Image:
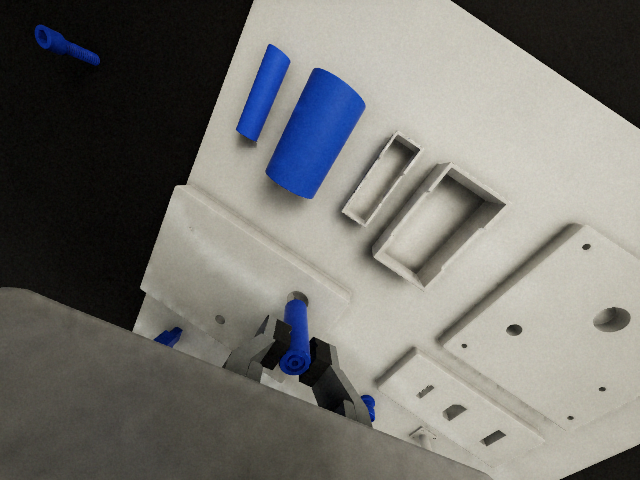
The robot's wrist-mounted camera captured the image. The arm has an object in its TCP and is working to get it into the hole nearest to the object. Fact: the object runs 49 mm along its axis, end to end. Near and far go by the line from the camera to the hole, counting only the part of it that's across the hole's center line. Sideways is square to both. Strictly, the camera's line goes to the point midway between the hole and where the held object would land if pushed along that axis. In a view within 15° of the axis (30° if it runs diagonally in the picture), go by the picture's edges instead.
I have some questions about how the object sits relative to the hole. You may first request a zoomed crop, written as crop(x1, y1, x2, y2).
crop(240, 290, 340, 390)
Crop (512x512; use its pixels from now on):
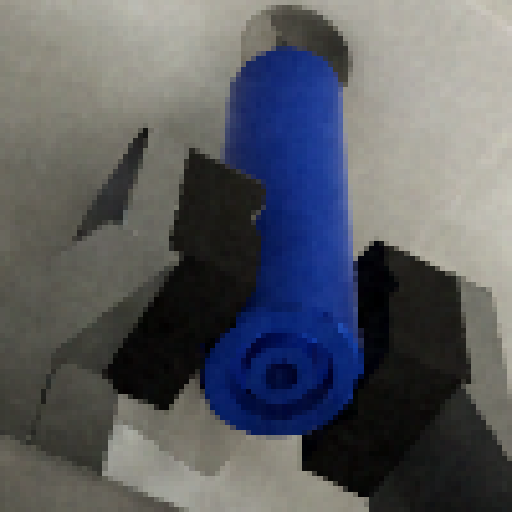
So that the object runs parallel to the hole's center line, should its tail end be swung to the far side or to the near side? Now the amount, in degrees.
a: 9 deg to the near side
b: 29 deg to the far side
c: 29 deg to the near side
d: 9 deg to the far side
d
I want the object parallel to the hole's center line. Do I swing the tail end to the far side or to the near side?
Far side
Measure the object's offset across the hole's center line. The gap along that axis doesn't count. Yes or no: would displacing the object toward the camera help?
Yes
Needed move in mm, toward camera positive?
2.9 mm
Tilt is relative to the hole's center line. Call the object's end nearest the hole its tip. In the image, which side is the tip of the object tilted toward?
Left
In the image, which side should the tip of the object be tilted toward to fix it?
Right
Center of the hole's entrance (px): (293, 57)
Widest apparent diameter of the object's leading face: 114 px
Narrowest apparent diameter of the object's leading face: 100 px
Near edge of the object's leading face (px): (307, 49)
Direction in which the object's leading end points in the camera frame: [-0.10, -0.25, 0.96]
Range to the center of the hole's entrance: 16.6 cm
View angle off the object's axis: 32 deg
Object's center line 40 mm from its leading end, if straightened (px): (175, 313)
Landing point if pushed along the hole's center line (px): (295, 77)
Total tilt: 17 deg
